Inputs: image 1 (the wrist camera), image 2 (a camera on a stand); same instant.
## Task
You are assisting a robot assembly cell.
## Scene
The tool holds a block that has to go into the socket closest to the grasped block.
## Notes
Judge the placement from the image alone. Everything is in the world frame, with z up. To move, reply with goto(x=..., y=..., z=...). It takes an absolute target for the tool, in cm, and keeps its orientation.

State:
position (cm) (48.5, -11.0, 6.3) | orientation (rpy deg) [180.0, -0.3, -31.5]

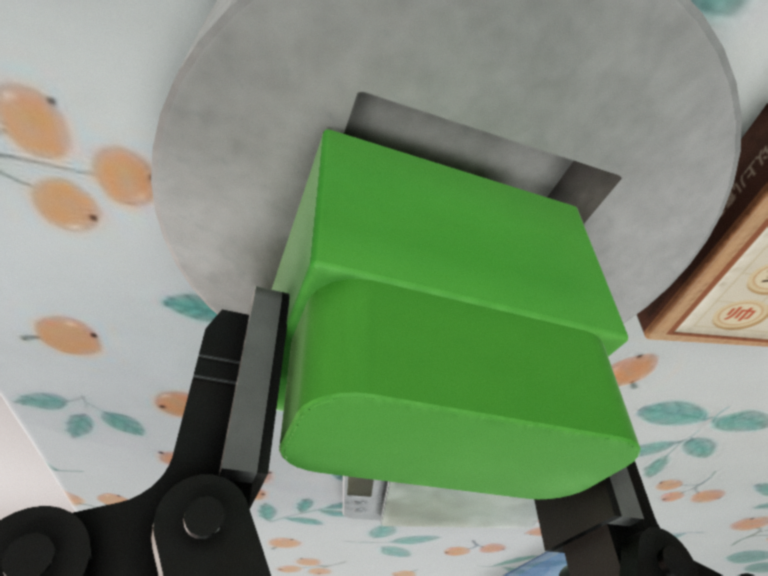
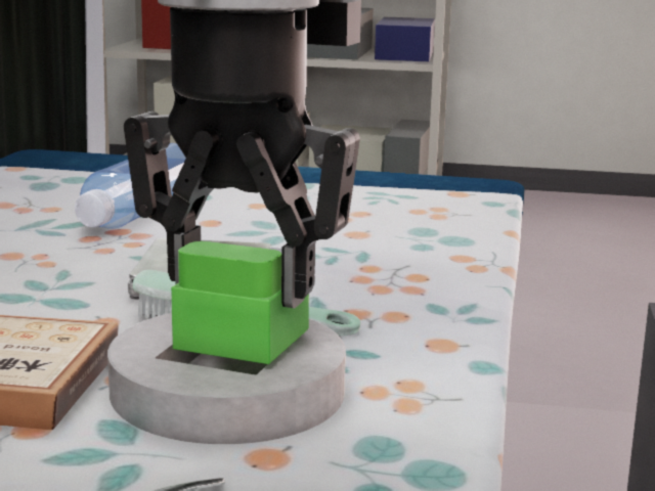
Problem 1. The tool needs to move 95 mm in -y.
goto(x=48.5, y=-20.5, z=6.3)
